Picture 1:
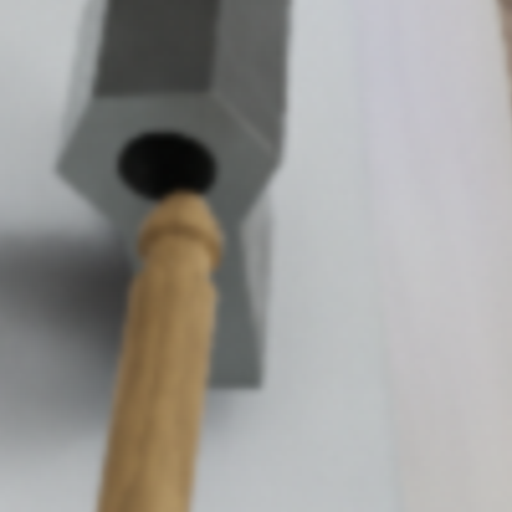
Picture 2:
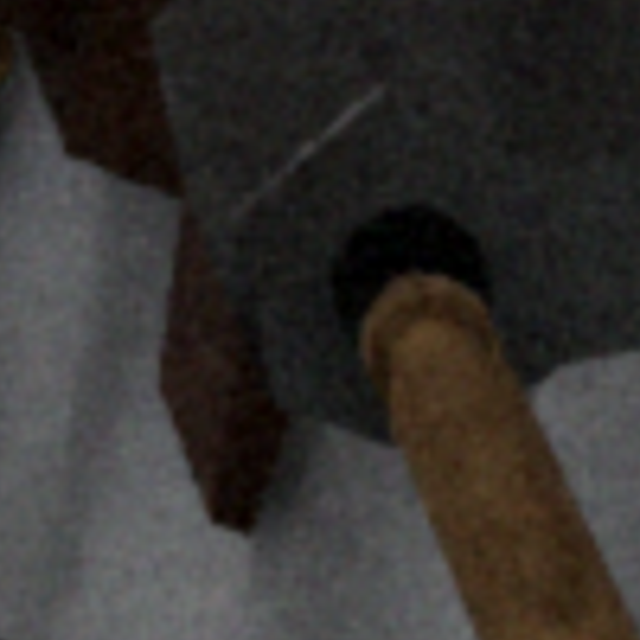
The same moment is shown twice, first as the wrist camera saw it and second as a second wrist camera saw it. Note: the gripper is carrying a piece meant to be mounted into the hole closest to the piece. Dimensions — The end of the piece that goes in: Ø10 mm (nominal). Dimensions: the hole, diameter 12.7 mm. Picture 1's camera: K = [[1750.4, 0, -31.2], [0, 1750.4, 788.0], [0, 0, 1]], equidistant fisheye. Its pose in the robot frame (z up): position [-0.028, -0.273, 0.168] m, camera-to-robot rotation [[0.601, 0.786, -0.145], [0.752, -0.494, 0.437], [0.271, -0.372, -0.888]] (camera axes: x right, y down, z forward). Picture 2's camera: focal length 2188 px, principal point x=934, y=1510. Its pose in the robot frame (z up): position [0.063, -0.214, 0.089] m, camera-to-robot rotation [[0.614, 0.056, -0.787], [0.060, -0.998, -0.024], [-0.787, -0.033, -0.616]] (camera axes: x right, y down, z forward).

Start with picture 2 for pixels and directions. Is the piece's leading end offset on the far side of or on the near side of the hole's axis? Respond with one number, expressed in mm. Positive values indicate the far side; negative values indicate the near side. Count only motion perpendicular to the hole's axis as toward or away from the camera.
-3.6
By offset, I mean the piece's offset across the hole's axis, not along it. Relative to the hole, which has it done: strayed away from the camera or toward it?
toward
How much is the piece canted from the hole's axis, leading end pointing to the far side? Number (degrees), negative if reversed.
0
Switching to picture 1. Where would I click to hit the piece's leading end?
x=184, y=208
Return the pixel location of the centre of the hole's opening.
x=167, y=168
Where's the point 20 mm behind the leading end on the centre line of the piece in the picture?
x=168, y=327
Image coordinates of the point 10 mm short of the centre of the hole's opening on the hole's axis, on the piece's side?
x=160, y=223
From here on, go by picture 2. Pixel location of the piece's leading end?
x=413, y=310
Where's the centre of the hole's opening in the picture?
x=412, y=290
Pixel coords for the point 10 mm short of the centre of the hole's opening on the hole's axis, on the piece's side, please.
x=444, y=353
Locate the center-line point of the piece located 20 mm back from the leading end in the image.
x=476, y=452
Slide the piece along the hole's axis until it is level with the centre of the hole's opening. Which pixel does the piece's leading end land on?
x=384, y=252
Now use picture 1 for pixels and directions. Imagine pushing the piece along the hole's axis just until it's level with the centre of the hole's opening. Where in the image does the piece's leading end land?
x=190, y=157
